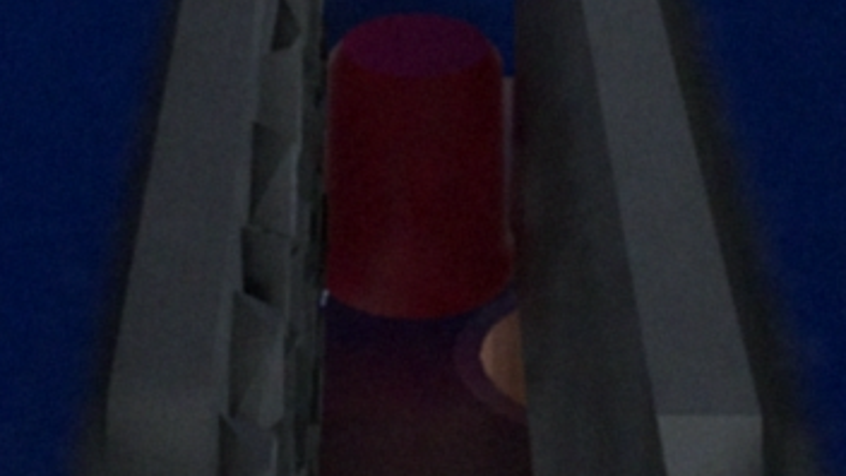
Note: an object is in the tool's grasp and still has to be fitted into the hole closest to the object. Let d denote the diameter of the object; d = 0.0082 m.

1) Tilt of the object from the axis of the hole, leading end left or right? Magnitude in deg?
left, 0.6 degrees

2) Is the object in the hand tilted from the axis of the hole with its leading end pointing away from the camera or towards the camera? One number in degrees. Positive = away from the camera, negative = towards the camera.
3.8

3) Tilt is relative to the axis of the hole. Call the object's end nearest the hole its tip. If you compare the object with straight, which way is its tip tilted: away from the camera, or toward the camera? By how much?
Away from the camera, 3.8 degrees

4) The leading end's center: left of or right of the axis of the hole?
left

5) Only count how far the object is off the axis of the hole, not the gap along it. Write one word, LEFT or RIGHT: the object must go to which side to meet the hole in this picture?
RIGHT

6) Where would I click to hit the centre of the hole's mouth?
(621, 356)

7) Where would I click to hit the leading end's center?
(414, 265)

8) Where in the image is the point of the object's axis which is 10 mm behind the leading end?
(415, 45)

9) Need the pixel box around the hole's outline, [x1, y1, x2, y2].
[482, 291, 762, 429]

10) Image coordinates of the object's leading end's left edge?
(313, 261)

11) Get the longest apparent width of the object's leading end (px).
202 px

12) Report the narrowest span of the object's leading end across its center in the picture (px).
104 px

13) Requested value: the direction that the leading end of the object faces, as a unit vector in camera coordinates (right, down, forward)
[0.01, 0.90, 0.43]

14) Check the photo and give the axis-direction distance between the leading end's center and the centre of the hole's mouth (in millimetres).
4.3 mm

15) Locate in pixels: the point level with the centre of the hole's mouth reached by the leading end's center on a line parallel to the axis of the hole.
(414, 357)

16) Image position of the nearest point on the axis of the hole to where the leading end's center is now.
(624, 263)
